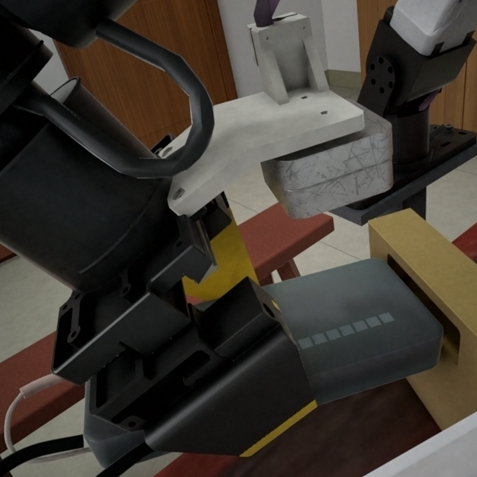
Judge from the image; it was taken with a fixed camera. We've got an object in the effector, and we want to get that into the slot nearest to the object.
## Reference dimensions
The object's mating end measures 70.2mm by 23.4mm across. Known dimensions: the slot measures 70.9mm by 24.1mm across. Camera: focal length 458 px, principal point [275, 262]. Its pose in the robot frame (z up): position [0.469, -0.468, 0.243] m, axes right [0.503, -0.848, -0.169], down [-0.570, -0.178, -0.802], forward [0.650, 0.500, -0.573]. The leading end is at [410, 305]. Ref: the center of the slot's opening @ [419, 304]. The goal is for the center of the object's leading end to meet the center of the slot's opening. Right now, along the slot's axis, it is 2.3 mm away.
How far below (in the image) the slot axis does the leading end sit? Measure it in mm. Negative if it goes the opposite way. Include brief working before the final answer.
Leading end at [410, 305], slot at [419, 304]
Gap along the axis ≈ 2.3 mm
Pushed straight in, it lands at [414, 303]
Its miss has a component of 2.1 px up in the image
Scale that way ≈ 1.93 px/mm
Offset = 2.1 / 1.93 = 1.1 mm
Answer: -1.1
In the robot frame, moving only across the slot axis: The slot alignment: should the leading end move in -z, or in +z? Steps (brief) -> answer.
Move down in the image ≈ 1.1 mm, along [-0.49, -0.52, -0.70]
Move away from the camera ≈ -5.9 mm, along [0.48, 0.50, -0.72]
z: 1.1 × -0.7 + -5.9 × -0.72 = 3.5 mm
Answer: +z
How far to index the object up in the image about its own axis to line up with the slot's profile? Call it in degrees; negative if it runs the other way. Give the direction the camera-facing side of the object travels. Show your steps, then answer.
Across its leading end, its midline runs from [382, 272] to [444, 344]
Matched to the slot, that would run from [382, 273] to [444, 343]
So it's rolled about 1° down in the image
Answer: 1
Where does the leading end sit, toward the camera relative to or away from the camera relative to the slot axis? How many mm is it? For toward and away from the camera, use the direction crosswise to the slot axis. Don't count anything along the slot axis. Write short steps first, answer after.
Leading end at [410, 305], slot at [419, 304]
Gap along the axis ≈ 2.3 mm
Pushed straight in, it lands at [414, 303]
Its miss has a component of 4.3 px away from the camera
Scale that way ≈ 0.73 px/mm
Offset = 4.3 / 0.73 = 5.9 mm
Answer: away, 5.9 mm
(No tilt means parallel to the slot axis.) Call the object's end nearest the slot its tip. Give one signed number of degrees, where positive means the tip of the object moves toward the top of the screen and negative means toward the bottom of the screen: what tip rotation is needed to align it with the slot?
2
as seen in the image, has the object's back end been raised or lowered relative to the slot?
it's been raised.
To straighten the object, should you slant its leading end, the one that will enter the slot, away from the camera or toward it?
toward
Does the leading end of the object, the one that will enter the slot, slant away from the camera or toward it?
away
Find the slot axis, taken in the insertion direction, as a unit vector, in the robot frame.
[0.72, -0.69, 0.00]
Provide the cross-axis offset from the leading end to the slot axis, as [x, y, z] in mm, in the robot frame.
[-3.4, -3.6, 3.5]
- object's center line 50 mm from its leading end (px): [323, 330]
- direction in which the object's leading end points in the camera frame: [0.95, -0.24, 0.18]
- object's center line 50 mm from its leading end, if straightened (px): [322, 334]
